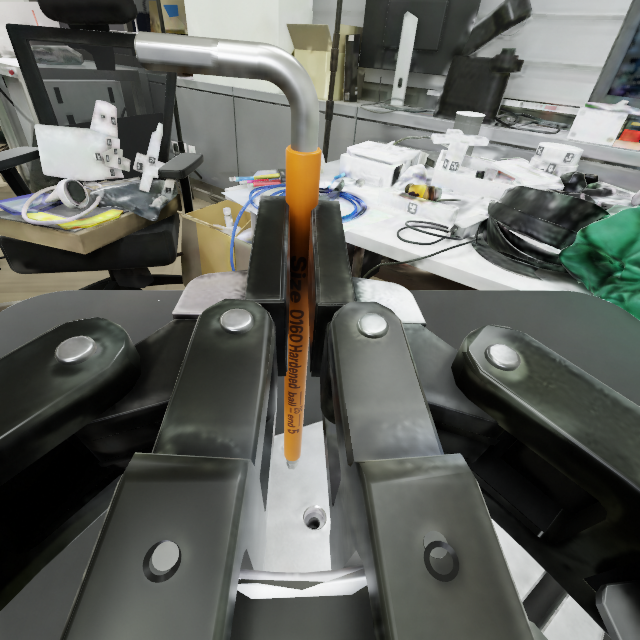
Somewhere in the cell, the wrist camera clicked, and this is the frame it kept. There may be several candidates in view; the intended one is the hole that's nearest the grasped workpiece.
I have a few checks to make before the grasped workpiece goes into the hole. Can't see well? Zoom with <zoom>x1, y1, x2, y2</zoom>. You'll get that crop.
<zoom>210, 410, 350, 550</zoom>
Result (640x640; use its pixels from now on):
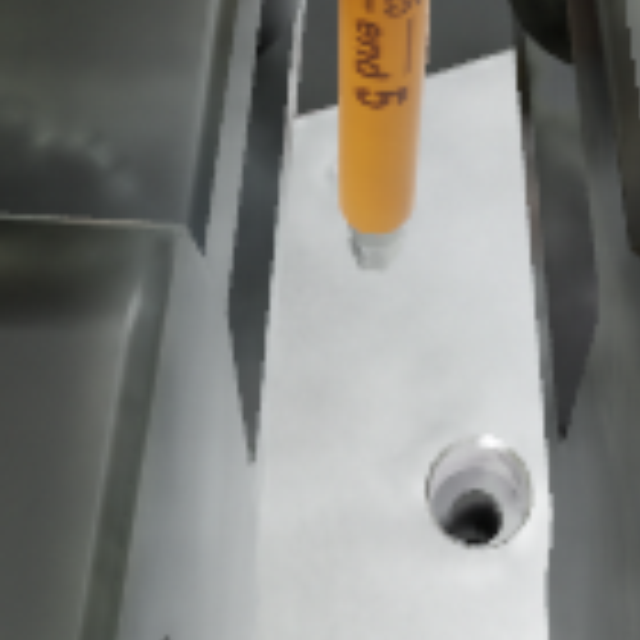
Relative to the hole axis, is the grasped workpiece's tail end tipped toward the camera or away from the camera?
Toward
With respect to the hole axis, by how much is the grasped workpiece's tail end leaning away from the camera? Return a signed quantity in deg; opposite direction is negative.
-5
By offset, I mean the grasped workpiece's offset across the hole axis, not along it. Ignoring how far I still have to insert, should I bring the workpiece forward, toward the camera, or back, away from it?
I should bring it forward.
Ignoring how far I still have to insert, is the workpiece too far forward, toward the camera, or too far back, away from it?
It's too far back.
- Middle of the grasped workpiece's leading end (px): (375, 253)
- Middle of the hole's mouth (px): (479, 491)
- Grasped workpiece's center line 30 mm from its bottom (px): (380, 96)
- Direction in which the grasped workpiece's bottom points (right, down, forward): [-0.07, 0.75, 0.66]
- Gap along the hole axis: 46.3 mm
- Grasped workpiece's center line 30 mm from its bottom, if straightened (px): (382, 71)
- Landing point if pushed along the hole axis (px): (366, 471)
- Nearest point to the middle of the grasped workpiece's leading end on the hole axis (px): (505, 276)
